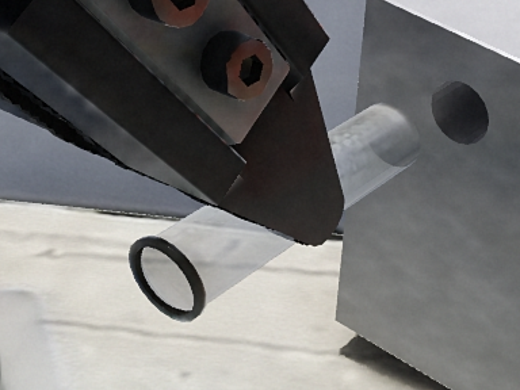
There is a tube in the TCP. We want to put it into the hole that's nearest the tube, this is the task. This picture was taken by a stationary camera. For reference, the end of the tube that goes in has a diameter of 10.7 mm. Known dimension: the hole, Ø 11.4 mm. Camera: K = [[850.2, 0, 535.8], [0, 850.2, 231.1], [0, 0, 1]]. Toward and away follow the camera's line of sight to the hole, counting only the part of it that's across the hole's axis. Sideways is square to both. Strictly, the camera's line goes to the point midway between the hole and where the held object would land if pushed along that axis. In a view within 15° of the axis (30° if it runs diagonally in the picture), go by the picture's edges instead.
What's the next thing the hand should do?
Move the tube 2.9 mm toward the bottom of the picture and 0.5 mm toward the viewer. Then slide it straight in.
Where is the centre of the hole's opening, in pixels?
(459, 113)
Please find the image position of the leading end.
(391, 135)
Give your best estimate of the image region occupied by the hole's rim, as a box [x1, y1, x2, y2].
[431, 80, 488, 144]
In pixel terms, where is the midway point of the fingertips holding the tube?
(306, 219)
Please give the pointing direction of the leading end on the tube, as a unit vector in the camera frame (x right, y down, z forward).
[0.47, -0.47, 0.75]
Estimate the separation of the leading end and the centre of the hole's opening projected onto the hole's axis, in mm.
15.9 mm
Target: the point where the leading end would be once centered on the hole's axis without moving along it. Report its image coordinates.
(404, 150)
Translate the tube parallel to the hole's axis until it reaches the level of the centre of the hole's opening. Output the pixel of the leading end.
(447, 99)
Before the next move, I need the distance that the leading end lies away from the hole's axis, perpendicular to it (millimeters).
3.0 mm
